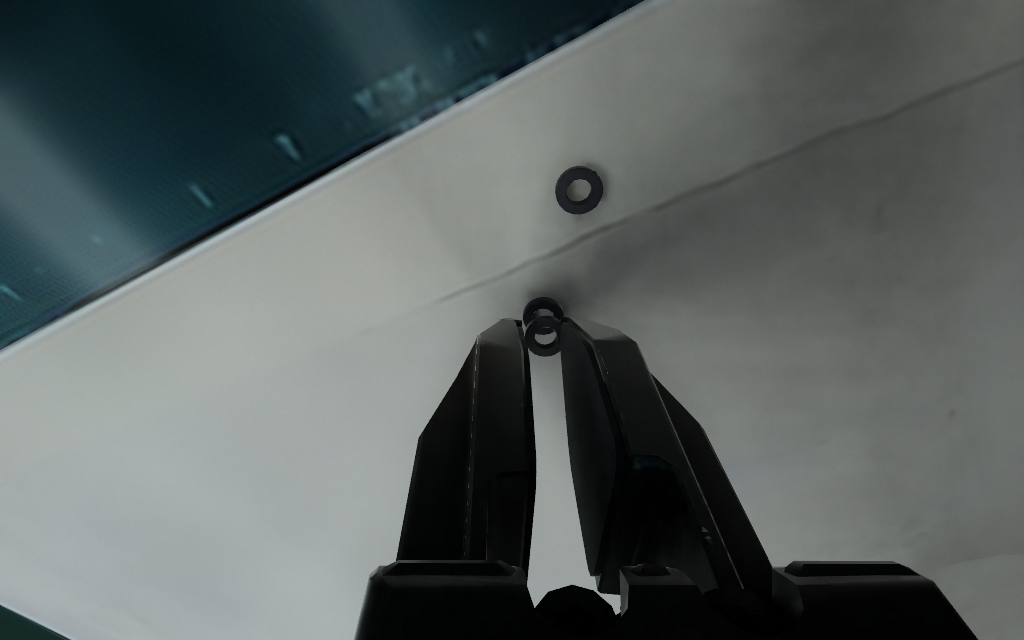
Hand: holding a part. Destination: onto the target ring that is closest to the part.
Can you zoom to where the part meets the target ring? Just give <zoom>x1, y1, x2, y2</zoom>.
<zoom>500, 270, 600, 370</zoom>
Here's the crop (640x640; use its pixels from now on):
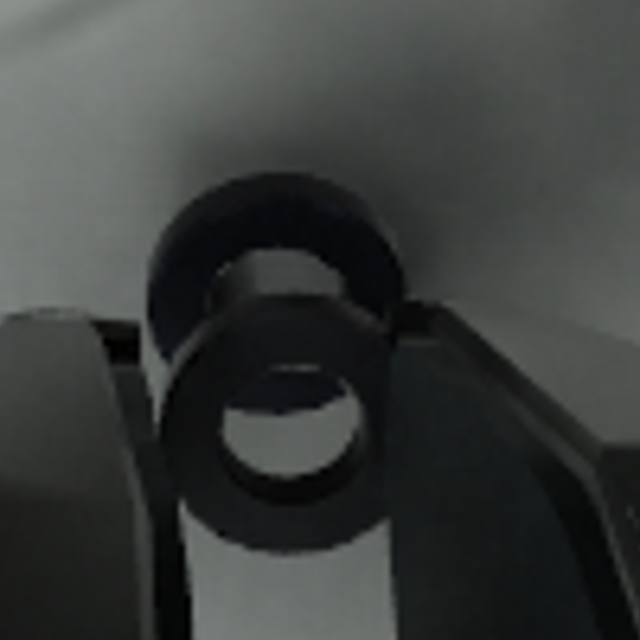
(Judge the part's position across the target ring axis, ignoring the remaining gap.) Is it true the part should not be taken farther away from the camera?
Yes
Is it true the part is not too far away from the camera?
No
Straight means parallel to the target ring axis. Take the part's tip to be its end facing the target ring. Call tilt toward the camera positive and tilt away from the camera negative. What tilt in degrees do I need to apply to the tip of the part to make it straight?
+11°
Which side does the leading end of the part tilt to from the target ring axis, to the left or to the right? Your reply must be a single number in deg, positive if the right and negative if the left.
-2
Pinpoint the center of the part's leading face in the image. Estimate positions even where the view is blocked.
(289, 412)
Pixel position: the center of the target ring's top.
(277, 310)
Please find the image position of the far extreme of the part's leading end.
(303, 532)
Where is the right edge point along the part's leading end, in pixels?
(422, 396)
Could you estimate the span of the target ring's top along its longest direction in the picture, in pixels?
263
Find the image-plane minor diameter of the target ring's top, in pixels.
220
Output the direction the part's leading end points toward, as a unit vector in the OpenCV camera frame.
[-0.01, -0.37, 0.93]
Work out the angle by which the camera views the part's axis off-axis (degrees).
24
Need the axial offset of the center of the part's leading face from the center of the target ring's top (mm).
4
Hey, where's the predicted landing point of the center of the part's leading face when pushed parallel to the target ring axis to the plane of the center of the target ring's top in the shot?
(283, 358)
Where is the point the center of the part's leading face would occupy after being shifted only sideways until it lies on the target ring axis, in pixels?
(282, 364)
